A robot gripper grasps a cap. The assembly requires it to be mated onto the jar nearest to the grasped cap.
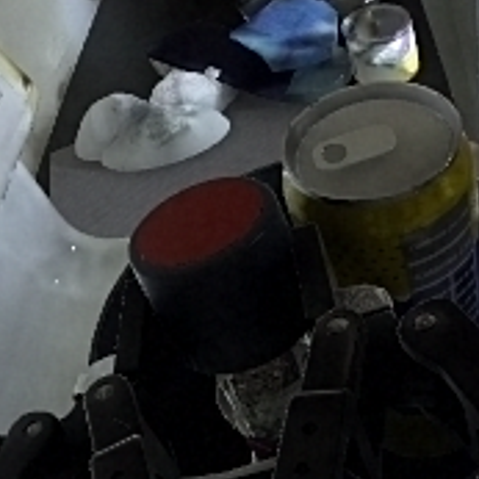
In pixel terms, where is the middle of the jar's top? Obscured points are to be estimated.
(266, 355)
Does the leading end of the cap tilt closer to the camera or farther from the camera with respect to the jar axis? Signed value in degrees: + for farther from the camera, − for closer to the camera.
-10
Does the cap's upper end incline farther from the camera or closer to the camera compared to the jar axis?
farther
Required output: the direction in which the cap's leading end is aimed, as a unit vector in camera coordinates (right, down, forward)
[0.35, 0.71, 0.61]
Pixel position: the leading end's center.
(243, 315)
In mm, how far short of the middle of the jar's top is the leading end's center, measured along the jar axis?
24 mm
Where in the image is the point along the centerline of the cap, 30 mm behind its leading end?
(204, 232)
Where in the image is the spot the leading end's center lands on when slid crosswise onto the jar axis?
(243, 307)
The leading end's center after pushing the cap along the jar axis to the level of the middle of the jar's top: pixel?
(266, 363)
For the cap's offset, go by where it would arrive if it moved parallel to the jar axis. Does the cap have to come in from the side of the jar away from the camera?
No
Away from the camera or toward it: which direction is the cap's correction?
Away from the camera.
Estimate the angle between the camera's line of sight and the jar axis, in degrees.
38°
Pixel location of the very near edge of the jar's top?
(285, 396)
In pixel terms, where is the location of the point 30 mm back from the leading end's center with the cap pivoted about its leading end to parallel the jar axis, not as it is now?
(208, 243)
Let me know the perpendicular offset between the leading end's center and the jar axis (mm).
3 mm
